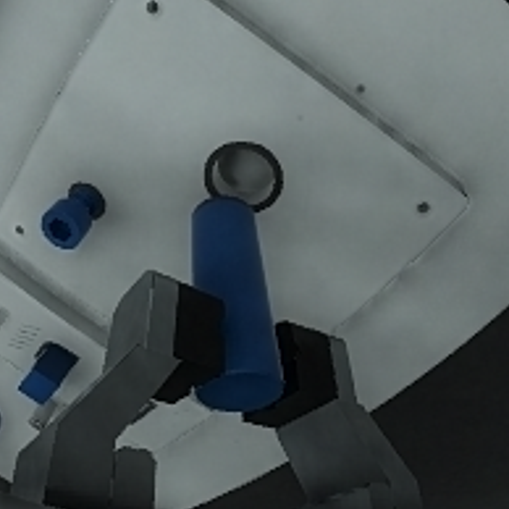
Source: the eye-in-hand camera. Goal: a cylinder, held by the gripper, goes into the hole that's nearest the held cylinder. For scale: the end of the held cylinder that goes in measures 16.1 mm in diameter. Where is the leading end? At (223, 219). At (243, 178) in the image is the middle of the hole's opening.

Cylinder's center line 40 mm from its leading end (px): (234, 351)
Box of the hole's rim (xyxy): [212, 149, 274, 206]
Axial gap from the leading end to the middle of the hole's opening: 14 mm
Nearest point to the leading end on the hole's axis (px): (234, 203)
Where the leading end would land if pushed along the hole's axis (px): (232, 193)
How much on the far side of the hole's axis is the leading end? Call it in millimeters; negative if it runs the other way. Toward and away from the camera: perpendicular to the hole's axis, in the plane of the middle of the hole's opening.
5
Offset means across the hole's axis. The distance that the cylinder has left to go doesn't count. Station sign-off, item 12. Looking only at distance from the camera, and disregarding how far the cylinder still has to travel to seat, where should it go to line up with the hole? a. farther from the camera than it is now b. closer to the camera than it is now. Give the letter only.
b
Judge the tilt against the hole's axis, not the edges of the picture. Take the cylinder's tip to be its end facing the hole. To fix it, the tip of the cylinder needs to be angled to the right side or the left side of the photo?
It needs to be angled to the right side.
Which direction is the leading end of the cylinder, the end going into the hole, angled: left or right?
left
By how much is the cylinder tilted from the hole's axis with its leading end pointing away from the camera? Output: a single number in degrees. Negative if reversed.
-6
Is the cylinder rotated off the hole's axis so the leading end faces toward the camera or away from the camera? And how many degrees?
Toward, 6°
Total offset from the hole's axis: 6 mm
